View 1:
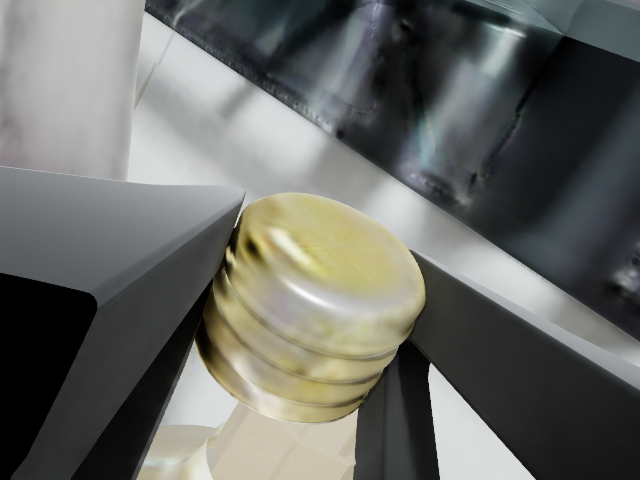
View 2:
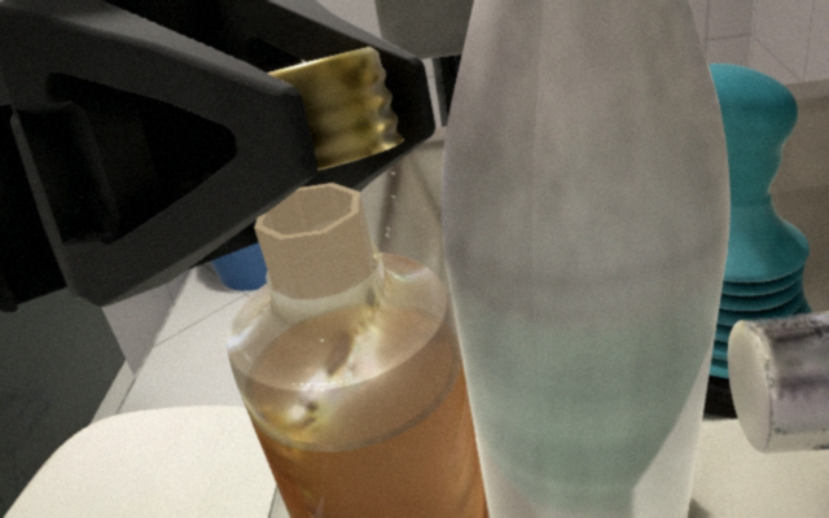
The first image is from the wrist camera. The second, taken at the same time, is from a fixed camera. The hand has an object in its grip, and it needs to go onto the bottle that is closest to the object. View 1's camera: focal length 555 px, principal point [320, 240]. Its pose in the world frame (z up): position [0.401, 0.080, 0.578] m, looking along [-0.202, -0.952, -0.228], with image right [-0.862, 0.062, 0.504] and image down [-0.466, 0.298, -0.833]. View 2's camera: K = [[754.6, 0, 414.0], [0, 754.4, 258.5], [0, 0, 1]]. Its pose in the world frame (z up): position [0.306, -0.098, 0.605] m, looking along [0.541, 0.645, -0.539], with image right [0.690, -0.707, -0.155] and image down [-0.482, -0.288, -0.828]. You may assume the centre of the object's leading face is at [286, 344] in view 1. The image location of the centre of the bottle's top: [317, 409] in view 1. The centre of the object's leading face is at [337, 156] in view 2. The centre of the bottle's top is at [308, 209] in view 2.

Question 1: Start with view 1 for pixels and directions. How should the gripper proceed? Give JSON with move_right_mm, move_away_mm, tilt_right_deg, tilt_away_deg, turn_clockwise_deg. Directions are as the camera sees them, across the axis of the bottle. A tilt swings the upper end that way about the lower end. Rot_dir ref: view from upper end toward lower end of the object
{"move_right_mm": 8.7, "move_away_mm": 2.7, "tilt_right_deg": 3, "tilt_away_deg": 17, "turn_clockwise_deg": 0}
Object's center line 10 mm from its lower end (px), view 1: [312, 292]
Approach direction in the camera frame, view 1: [-0.50, 0.83, 0.23]
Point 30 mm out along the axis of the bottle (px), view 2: [267, 54]
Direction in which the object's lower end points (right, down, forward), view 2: [0.24, 0.93, 0.26]
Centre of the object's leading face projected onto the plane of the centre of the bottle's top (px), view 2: [344, 188]
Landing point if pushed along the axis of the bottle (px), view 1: [262, 382]
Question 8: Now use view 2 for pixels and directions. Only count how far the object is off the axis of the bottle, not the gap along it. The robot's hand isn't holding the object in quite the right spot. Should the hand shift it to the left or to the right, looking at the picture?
It should shift it to the left.
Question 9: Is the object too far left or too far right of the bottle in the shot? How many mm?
Right, 7.6 mm
